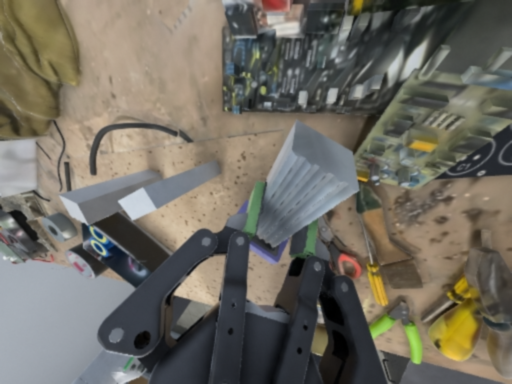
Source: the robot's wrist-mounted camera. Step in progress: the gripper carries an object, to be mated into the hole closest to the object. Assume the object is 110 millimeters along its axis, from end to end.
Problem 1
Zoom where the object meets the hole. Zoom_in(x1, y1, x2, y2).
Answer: zoom_in(200, 130, 350, 280)
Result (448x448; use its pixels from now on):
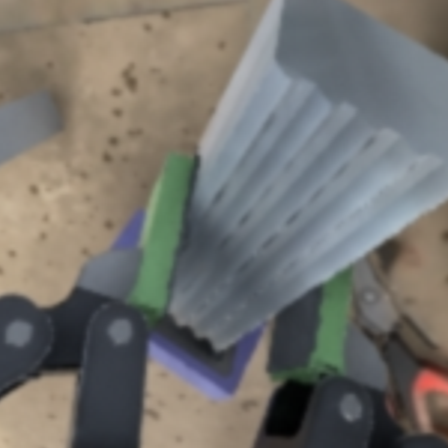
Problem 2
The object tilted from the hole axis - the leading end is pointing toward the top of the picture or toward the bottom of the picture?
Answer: down
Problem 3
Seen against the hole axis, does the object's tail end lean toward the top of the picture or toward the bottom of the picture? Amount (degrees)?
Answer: up, 4.8°
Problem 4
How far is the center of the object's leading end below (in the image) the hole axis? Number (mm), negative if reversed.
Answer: -0.1
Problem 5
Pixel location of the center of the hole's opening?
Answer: [189, 300]
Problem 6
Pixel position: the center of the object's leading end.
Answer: [186, 286]
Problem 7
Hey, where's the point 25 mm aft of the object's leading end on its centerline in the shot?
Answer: [208, 260]
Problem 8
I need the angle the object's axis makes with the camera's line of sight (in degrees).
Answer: 25.8°
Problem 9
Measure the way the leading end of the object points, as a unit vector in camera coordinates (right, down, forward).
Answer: [-0.25, 0.51, 0.82]
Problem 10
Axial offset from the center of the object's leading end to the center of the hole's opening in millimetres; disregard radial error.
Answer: Hard to tell at this size: probably 7 to 28 mm. A closer look would help.
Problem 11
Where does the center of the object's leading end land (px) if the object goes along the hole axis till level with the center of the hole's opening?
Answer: [174, 299]
